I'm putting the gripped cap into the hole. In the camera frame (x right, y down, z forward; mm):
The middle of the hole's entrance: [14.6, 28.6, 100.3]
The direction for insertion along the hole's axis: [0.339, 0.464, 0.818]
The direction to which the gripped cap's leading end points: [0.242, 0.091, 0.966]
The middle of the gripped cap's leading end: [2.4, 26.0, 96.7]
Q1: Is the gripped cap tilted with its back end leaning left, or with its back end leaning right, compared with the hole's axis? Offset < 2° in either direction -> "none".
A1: Right

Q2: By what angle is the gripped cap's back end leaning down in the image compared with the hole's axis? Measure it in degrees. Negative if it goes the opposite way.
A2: 23

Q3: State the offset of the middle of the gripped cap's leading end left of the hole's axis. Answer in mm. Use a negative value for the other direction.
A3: 10.0
